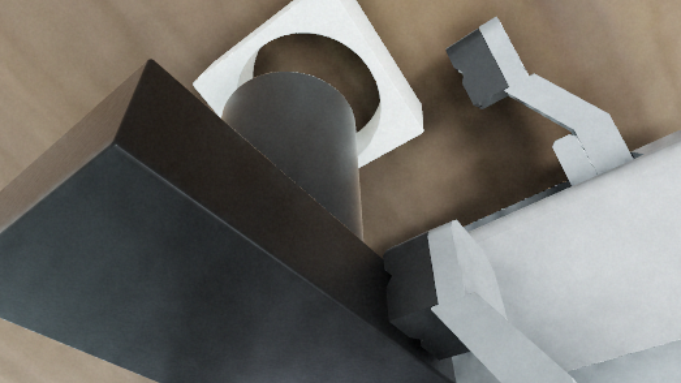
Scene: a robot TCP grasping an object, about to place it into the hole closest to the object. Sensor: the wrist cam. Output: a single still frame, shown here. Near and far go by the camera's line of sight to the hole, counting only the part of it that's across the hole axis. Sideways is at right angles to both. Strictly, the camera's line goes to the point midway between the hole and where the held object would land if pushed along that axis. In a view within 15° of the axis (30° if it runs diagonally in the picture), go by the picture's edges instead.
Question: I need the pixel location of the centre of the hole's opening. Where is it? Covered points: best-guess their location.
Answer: [307, 108]
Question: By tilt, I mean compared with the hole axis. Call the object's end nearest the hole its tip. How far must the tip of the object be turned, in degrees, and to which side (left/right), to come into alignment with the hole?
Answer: 12 degrees, right
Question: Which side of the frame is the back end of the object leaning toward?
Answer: Right
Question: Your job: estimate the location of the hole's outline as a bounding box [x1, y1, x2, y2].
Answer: [236, 33, 380, 172]
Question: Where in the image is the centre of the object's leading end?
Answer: [288, 129]
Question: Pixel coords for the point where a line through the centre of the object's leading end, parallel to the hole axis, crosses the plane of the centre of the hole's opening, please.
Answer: [294, 115]
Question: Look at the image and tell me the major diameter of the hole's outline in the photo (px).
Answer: 147 px
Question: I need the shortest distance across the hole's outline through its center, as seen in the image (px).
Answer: 135 px
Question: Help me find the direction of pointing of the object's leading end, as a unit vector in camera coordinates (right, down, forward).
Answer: [0.01, -0.75, 0.66]
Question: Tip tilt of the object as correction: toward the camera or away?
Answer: As correction, the tip should be tilted 10° away from the camera.
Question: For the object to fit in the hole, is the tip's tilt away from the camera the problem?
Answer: No
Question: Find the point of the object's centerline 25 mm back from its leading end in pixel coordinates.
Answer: [284, 195]
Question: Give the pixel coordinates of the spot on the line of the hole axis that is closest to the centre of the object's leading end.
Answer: [301, 121]
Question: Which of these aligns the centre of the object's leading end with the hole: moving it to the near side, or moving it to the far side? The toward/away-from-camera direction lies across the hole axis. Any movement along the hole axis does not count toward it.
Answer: Near side
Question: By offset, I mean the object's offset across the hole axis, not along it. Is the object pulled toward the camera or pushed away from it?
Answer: pushed
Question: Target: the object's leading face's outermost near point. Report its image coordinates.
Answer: [314, 75]
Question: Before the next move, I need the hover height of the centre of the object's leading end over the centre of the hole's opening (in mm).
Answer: 9 mm
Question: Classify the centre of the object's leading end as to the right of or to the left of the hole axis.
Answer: Left
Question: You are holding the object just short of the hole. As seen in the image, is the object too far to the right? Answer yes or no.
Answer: No
